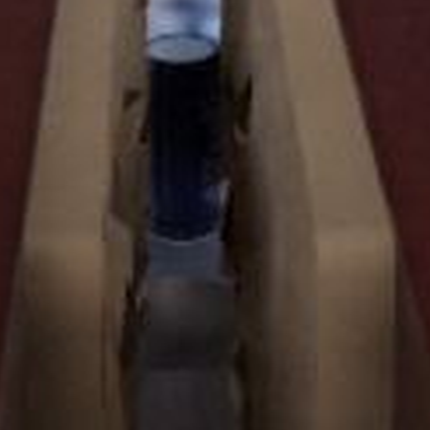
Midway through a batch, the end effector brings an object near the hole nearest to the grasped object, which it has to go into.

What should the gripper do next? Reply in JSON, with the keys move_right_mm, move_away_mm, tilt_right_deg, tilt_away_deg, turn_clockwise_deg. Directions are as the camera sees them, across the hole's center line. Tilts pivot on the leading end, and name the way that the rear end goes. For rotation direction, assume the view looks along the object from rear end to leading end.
{"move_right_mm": -0.1, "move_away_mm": -4.3, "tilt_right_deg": 1, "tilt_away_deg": -2, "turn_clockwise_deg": 0}
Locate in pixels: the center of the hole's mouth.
(178, 321)
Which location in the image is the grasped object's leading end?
(182, 225)
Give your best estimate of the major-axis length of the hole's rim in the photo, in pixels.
159
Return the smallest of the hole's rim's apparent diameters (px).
98
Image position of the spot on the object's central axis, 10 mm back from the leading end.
(181, 64)
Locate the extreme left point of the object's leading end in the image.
(138, 225)
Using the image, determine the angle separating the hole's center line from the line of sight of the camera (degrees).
54
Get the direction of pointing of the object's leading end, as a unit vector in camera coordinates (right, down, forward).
[0.00, 0.96, 0.28]
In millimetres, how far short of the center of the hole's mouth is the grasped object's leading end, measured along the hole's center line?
3.4 mm
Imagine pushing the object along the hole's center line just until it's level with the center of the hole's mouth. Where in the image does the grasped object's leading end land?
(181, 276)
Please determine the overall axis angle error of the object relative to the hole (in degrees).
2
